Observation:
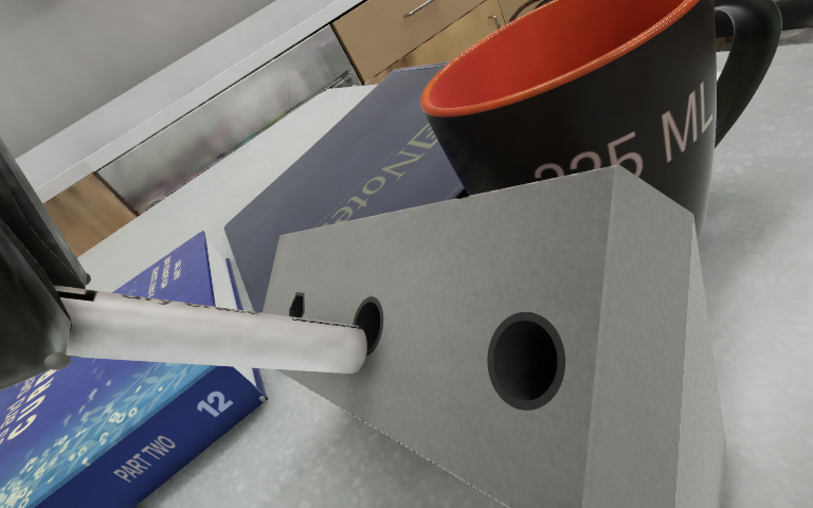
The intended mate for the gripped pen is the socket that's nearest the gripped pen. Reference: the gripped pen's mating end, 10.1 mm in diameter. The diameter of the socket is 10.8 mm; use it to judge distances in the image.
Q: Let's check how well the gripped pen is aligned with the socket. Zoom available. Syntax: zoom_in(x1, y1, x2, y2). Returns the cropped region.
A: zoom_in(220, 250, 470, 500)
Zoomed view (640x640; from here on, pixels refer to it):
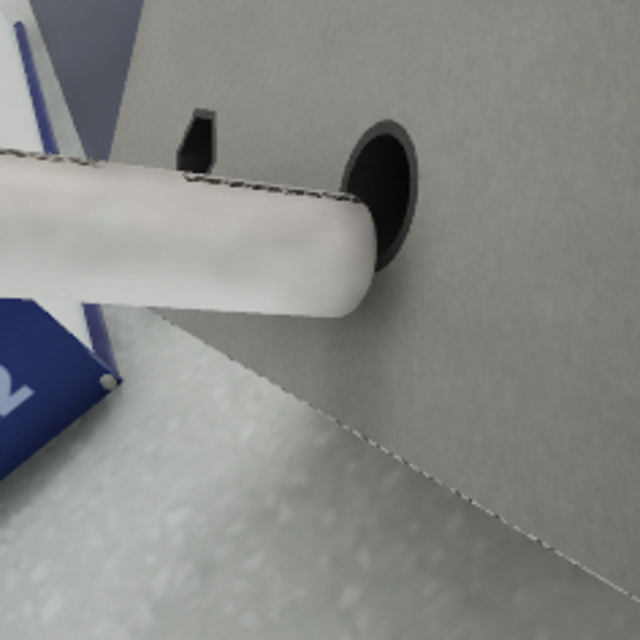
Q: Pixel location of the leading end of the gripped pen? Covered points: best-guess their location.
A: (349, 255)
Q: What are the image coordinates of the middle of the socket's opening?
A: (376, 195)
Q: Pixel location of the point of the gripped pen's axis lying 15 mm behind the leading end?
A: (180, 239)
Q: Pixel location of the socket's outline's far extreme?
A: (345, 192)
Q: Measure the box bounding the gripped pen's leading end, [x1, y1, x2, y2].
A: [320, 195, 381, 318]
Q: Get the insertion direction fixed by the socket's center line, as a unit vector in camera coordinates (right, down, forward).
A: [0.80, 0.23, 0.55]
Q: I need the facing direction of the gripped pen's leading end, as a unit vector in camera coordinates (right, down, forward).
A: [0.80, 0.21, 0.56]
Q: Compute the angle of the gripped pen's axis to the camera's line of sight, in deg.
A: 60
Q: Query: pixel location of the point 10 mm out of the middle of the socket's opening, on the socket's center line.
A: (271, 179)
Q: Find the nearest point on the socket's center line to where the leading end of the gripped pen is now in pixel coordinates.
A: (356, 192)
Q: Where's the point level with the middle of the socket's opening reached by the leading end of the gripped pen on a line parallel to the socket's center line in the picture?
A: (369, 258)
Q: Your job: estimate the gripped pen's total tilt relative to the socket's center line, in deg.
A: 1
